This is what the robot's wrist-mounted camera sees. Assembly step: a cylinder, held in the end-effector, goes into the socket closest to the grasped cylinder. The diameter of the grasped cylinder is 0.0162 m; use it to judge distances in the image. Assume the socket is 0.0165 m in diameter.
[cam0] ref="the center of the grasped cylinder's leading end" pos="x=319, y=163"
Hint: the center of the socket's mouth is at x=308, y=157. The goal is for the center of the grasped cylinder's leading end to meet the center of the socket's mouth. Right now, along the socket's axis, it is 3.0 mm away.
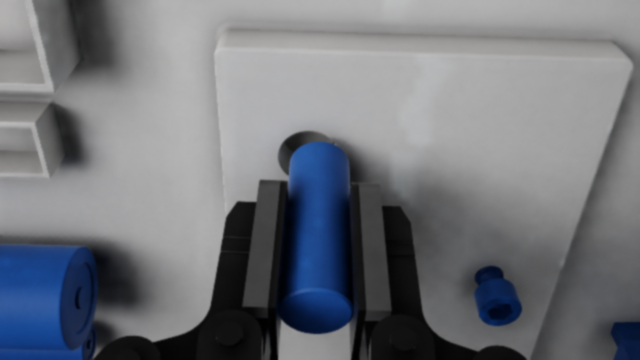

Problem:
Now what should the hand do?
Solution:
Tilt the cylinder's rear end 7 degrees to the near side, pivoting on its leading end. Move the cylinder 3.0 mm left. Then push it straight in.
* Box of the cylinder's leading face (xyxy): [290, 140, 349, 185]
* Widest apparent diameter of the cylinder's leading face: 59 px
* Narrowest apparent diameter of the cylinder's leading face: 45 px
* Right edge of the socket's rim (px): x=339, y=158
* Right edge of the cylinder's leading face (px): x=349, y=164
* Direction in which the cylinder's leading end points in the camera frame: [0.02, -0.67, 0.74]
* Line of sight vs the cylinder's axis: 40 degrees
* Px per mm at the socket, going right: 3.6
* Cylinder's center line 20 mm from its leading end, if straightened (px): x=319, y=208
